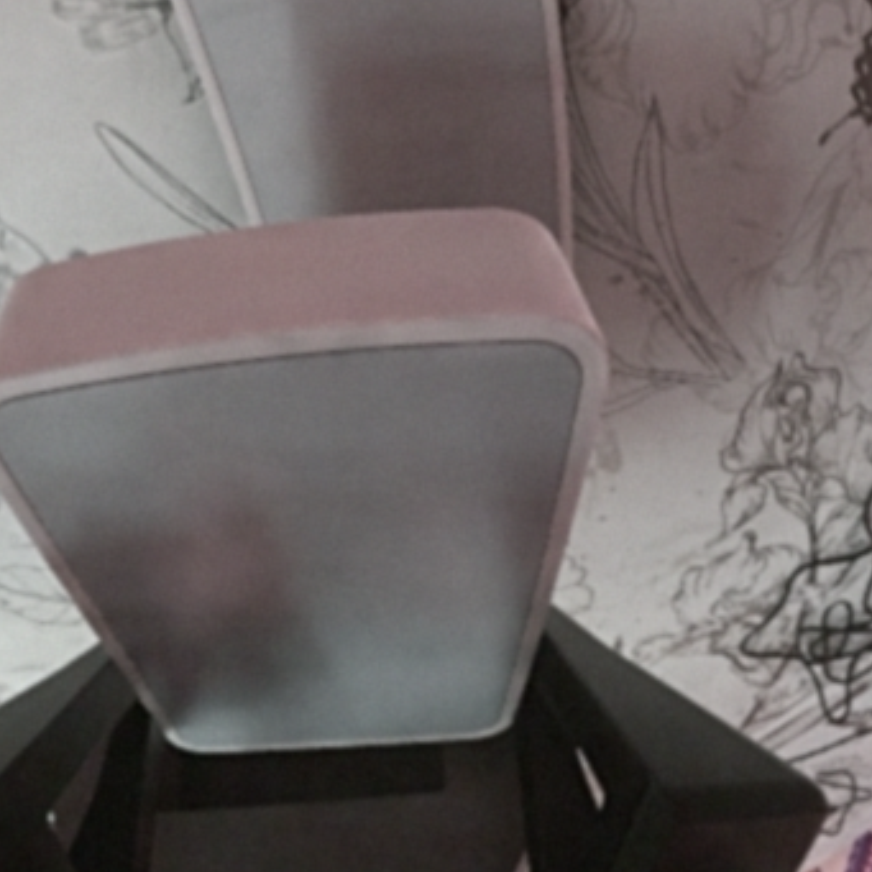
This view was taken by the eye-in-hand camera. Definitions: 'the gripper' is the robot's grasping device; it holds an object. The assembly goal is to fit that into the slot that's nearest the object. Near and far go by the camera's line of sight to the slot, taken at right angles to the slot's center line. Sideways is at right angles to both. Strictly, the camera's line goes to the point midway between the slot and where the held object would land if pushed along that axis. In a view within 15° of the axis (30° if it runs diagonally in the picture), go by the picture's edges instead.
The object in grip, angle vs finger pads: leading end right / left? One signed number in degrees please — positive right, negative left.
1
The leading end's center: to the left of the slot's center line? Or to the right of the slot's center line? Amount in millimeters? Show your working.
Leading end at [340, 697], slot at [281, 747]
Gap along the axis ≈ 17.6 mm
Pushed straight in, it lands at [353, 732]
Its miss has a component of 71.4 px right
Scale that way ≈ 4.44 px/mm
Offset = 71.4 / 4.44 = 16.1 mm
Final answer: right, 16.1 mm
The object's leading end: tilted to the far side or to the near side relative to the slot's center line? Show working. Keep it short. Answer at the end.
If it were straight, the object would be seen about 29° from end-on
It's seen about 25° from end-on
Its back end leans 29 - 25 = 4° to the near side, so its leading end points to the far side
Final answer: far side
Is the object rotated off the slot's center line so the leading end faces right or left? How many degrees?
left, 4 degrees
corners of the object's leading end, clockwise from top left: [198, 659], [481, 641], [493, 738], [193, 753]
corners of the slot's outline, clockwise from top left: [140, 708], [435, 676], [445, 790], [130, 814]
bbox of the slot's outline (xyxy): [130, 676, 445, 814]
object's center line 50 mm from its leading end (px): [315, 555]
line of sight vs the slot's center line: 28 degrees
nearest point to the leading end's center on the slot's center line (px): [260, 713]
